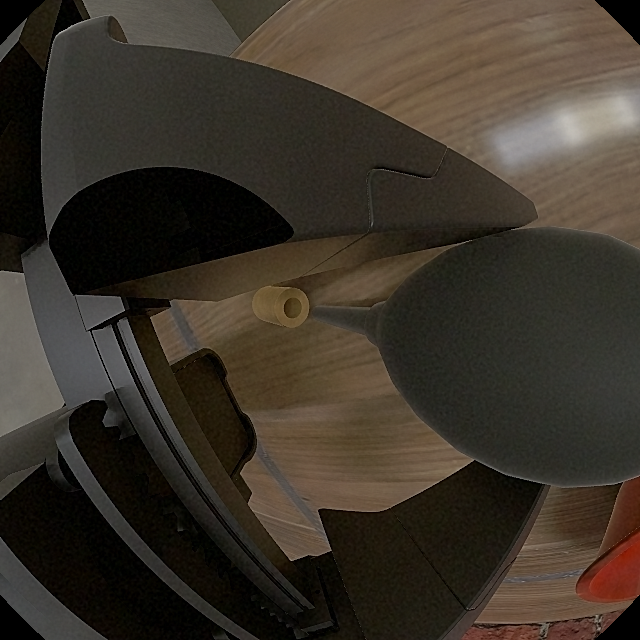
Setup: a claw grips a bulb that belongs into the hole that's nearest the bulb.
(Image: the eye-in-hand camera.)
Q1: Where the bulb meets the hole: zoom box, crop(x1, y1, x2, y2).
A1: crop(250, 240, 370, 360)
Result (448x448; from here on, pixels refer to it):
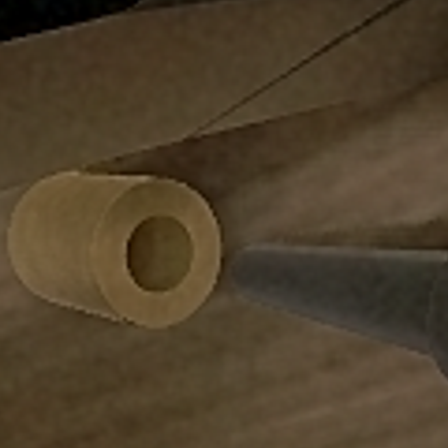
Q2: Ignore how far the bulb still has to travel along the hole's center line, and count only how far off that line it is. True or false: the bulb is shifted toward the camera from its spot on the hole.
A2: False
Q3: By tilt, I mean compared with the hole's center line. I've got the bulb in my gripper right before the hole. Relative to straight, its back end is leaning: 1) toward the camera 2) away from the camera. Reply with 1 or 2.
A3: 1
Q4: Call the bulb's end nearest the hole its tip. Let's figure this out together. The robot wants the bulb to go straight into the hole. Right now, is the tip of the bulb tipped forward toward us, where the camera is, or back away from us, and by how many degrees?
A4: Back away from us, 3 degrees.
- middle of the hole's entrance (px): (159,253)
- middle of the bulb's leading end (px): (252,271)
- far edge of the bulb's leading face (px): (275,275)
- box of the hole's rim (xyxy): [125, 214, 192, 292]
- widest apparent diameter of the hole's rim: 79 px
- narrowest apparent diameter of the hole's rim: 67 px
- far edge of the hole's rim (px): (192,259)
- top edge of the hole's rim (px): (166,214)
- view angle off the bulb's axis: 33 degrees
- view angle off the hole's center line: 32 degrees
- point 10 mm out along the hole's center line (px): (205,261)
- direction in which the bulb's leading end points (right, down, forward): [-0.55, -0.11, 0.83]
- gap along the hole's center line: 12 mm
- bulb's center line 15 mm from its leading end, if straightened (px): (336,286)
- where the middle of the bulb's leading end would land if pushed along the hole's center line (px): (196,261)
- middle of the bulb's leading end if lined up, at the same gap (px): (213,263)
